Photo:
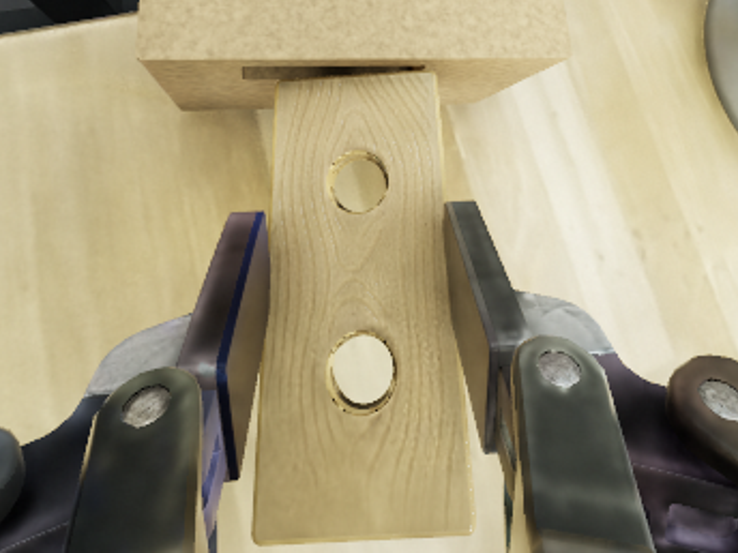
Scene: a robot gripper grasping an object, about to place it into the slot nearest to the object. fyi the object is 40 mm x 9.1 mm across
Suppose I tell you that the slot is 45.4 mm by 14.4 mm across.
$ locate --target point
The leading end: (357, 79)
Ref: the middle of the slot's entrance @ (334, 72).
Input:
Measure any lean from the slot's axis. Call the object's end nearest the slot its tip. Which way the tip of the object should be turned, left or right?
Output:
It should be turned to the left.
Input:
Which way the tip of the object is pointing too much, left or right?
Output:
It points too much to the right.
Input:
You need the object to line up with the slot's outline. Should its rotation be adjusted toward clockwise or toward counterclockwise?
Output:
It should be adjusted toward clockwise.
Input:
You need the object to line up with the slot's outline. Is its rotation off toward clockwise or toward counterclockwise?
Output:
It's off toward counterclockwise.
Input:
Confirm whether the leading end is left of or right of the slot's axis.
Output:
right
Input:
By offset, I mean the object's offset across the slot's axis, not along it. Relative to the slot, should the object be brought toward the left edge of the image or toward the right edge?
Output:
It should be brought toward the left edge.
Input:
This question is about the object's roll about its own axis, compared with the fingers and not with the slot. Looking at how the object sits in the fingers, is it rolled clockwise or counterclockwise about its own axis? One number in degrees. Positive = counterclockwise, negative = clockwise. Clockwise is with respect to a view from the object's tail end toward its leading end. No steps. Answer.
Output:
6
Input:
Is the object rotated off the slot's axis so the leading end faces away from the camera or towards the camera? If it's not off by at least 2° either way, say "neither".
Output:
away
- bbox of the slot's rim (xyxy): [240, 65, 428, 80]
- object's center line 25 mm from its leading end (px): (359, 179)
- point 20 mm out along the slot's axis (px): (337, 152)
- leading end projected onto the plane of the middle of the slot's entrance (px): (357, 71)
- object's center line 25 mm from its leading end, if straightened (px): (362, 181)
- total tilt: 9°
